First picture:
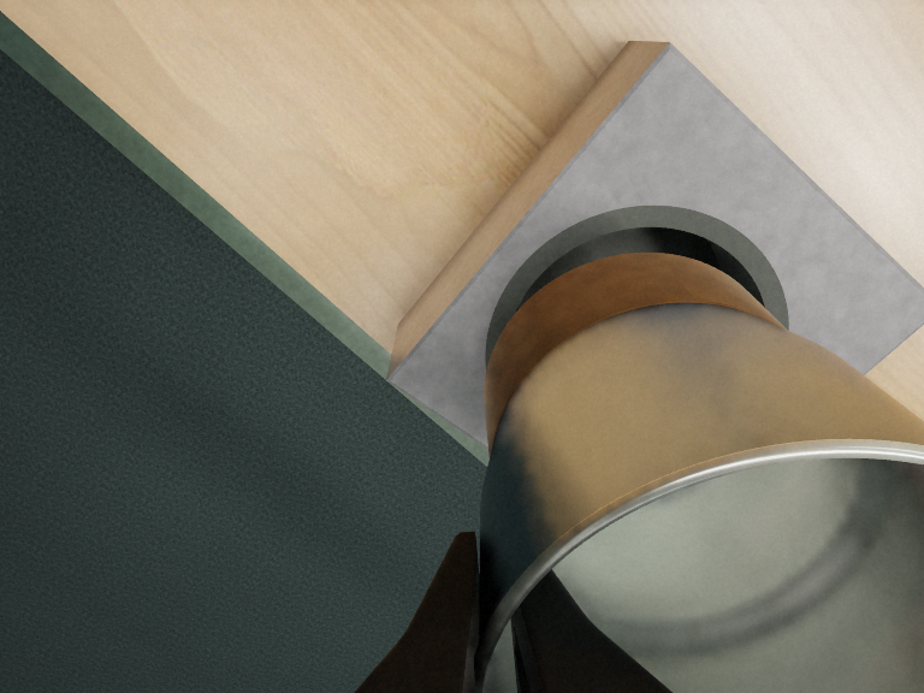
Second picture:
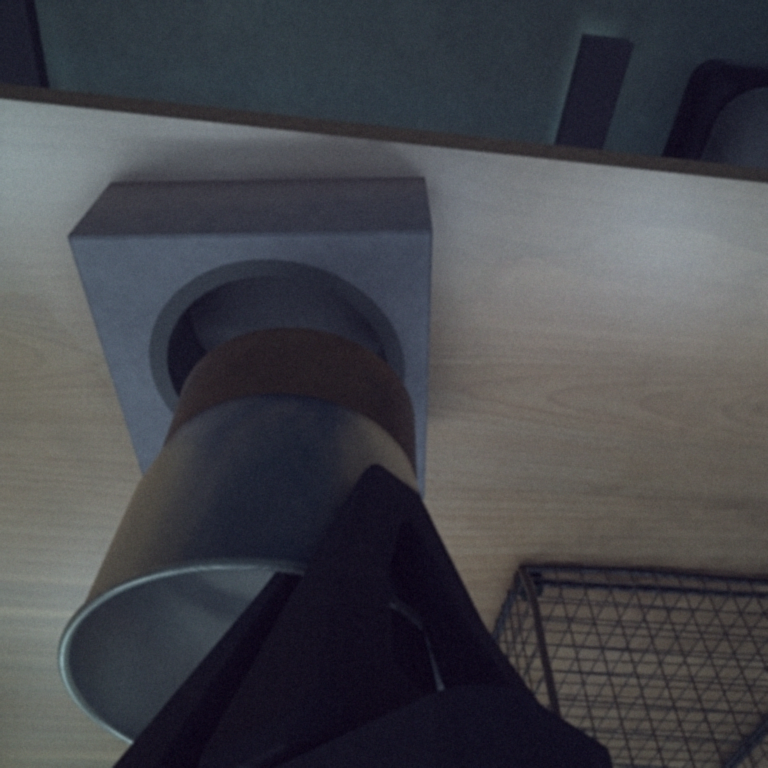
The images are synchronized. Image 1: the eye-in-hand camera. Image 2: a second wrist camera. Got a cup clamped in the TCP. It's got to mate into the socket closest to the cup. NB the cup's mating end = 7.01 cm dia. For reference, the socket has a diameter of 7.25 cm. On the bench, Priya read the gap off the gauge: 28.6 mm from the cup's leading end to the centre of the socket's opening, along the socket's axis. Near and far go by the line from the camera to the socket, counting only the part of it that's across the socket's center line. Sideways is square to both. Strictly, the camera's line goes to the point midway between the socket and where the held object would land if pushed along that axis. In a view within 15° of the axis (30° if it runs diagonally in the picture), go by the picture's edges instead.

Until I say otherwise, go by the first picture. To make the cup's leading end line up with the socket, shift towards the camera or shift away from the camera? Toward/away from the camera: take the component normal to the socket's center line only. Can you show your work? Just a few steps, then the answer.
The first picture: leading end at (629, 391), socket at (635, 355)
The second picture: leading end at (298, 424), socket at (278, 373)
Let g be the gap along the axis, d the offset away from the first picture's camera, and s the offset to the right in the first picture
s ≈ -5.7 mm
In the first picture it looks 7.0 mm out along the axis: 0.49 g + 0.87 d + 0.03 s = 7.0
In the second picture it looks 13.7 mm out along the axis: 0.61 g - 0.11 d + 0.79 s = 13.7
Solving: g = 28.4 mm, d = -7.8 mm
Answer: away
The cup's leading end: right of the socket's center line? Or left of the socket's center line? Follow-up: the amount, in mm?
left, 5.7 mm
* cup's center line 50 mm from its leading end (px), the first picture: (696, 534)
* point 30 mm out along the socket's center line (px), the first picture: (665, 409)
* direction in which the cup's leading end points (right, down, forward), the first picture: [-0.01, -0.43, 0.90]
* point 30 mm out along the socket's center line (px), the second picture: (267, 433)
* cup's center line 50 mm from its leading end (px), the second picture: (278, 560)
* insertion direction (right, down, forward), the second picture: [-0.01, -0.61, 0.79]
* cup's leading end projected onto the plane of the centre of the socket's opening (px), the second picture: (306, 367)
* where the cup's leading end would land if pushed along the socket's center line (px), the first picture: (605, 341)
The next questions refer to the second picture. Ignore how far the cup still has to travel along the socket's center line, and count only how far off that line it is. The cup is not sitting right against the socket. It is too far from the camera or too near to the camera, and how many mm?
Too near to the camera, by 4.3 mm.
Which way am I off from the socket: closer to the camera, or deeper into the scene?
Closer to the camera.
